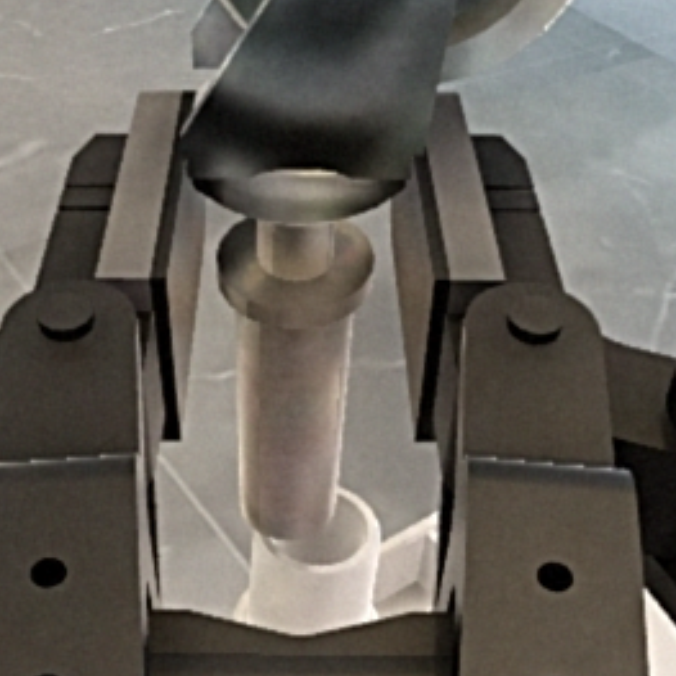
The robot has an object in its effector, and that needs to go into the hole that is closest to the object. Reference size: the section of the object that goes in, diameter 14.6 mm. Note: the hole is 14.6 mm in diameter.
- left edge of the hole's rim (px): (269, 521)

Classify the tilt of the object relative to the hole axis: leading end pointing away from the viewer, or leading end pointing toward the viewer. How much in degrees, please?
away, 7°
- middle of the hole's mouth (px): (318, 526)
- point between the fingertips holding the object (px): (298, 187)
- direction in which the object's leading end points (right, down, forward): [0.00, 0.67, 0.74]
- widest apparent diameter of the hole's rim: 96 px
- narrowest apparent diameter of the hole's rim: 72 px
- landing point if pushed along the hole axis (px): (286, 526)
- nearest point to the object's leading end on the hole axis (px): (320, 510)
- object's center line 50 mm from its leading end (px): (302, 276)
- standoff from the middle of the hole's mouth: 0.38 cm
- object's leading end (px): (287, 510)
